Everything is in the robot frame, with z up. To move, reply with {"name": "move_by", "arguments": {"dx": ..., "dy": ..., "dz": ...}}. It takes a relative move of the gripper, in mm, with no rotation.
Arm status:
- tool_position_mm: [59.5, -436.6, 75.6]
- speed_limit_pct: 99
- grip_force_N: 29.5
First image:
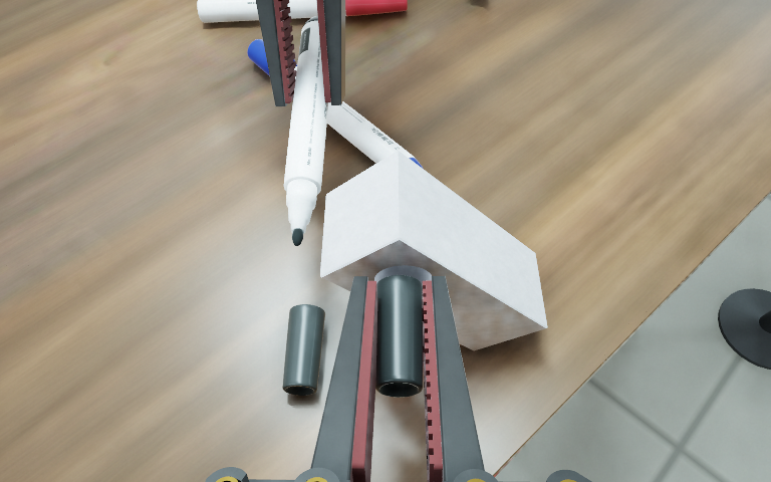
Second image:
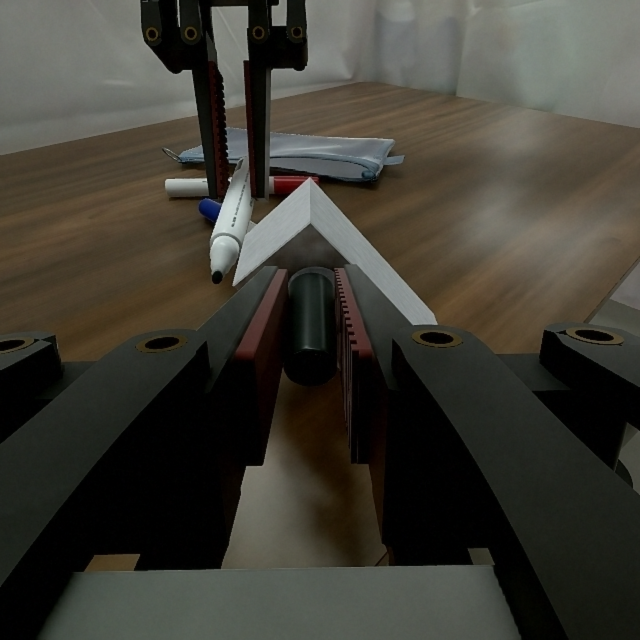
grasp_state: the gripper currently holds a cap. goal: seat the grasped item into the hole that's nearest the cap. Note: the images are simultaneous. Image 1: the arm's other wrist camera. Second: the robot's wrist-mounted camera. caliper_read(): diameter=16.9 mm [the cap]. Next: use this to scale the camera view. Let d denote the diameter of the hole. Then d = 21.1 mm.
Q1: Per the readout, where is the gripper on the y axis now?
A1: -436.6 mm
